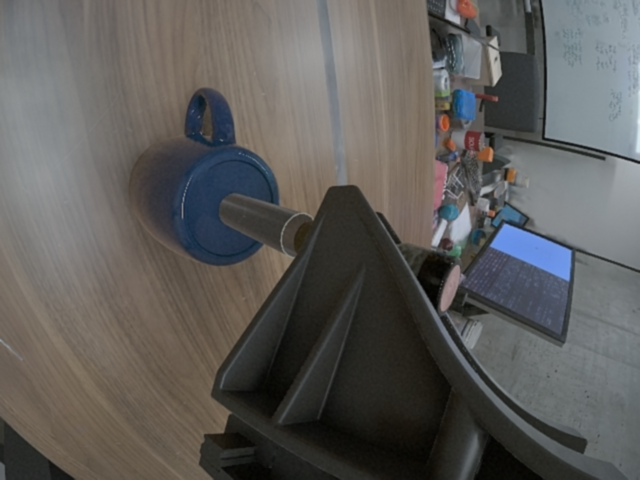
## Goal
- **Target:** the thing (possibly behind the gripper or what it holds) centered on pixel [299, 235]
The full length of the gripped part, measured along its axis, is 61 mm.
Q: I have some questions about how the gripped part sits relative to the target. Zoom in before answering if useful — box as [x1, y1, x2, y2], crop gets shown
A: [250, 180, 350, 280]
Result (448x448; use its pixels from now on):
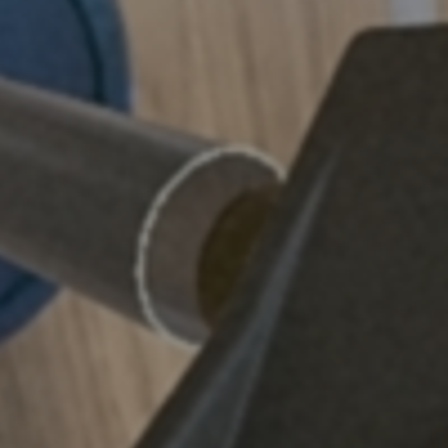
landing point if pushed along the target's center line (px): x=238, y=258
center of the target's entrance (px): x=222, y=250
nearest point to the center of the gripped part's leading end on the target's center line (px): x=243, y=258

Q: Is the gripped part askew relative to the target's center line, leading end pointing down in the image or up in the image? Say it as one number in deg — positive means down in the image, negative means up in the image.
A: 2
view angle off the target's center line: 44°
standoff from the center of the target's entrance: 2.9 mm
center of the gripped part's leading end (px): x=259, y=266
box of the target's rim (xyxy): [144, 153, 294, 344]
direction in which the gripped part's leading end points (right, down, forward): [-0.71, -0.24, 0.66]

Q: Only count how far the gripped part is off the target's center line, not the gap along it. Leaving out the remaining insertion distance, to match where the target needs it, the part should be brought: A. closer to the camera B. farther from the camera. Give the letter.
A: A

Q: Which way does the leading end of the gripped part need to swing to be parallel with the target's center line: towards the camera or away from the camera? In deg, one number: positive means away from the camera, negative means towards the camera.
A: 1
